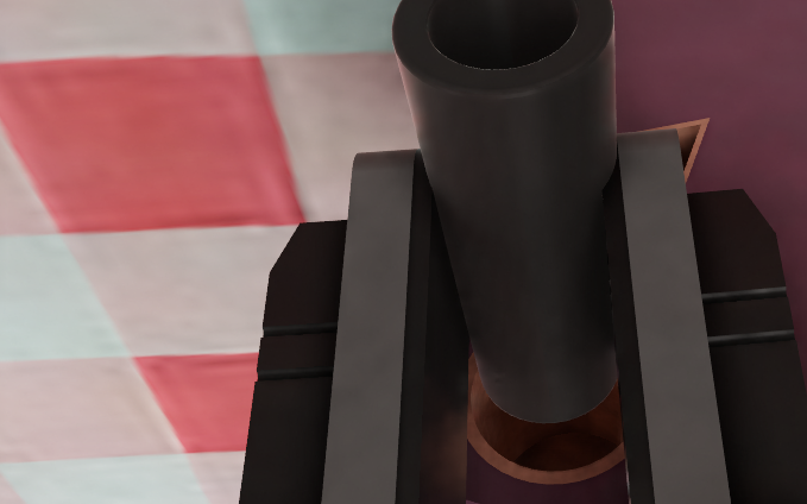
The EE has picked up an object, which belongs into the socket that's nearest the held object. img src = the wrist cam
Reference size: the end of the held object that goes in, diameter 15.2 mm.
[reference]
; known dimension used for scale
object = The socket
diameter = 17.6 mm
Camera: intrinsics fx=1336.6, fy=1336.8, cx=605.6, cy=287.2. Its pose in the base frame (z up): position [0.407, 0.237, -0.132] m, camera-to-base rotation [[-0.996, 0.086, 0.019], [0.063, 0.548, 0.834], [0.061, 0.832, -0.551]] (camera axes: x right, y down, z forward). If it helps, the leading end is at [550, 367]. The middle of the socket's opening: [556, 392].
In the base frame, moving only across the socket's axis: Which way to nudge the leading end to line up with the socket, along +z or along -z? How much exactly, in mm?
0 mm
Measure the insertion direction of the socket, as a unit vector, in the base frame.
[0.02, 1.00, 0.00]
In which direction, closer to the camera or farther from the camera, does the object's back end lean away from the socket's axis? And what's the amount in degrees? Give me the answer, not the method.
Farther, 4.8°
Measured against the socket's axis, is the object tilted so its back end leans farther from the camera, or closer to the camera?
Farther
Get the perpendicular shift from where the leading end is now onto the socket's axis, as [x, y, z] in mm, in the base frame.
[-0.2, 0.0, -0.1]
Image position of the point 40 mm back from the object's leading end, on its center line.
[509, 63]
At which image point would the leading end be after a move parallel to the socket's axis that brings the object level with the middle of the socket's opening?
[554, 394]
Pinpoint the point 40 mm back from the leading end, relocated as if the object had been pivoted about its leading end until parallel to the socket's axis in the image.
[508, 96]
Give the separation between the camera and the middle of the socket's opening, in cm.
13.7 cm
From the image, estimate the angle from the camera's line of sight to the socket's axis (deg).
29.2°
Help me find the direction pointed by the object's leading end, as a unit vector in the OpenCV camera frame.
[0.05, 0.62, 0.79]
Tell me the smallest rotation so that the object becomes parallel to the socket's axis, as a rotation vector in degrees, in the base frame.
[-5, 0, 0]
